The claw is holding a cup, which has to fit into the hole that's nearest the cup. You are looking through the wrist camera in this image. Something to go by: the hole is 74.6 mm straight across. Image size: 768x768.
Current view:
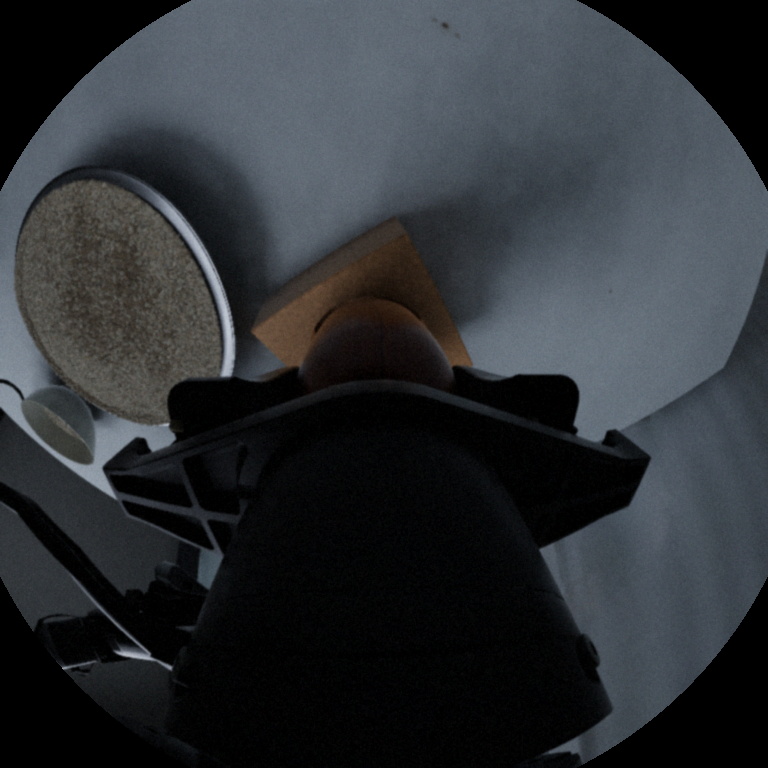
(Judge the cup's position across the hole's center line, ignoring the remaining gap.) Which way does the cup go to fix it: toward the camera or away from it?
Away from the camera, 8 mm.
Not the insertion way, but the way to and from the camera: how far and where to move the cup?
8 mm farther from the camera
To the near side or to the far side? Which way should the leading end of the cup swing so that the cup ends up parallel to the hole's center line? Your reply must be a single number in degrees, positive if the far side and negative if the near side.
-4
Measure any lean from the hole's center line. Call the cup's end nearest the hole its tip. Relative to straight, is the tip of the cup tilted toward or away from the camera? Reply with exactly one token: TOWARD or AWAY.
AWAY
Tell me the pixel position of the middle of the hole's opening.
(370,349)
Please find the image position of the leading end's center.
(371,347)
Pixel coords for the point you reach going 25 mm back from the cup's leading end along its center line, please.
(373,374)
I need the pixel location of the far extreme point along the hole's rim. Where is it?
(374,391)
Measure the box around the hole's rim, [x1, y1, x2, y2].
[310, 296, 429, 391]
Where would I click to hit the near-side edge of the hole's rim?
(364,296)
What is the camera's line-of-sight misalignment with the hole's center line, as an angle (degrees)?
38 degrees
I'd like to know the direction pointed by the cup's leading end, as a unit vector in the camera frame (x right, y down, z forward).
[-0.08, -0.64, 0.76]
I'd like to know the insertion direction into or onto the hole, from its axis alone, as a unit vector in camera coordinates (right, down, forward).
[-0.10, -0.70, 0.71]
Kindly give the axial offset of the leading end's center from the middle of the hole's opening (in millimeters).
8 mm
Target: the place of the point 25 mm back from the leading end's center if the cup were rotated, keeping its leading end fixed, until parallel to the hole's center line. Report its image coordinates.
(374,376)
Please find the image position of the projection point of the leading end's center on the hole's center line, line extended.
(371,358)
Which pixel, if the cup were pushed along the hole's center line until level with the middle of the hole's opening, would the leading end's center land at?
(370,339)
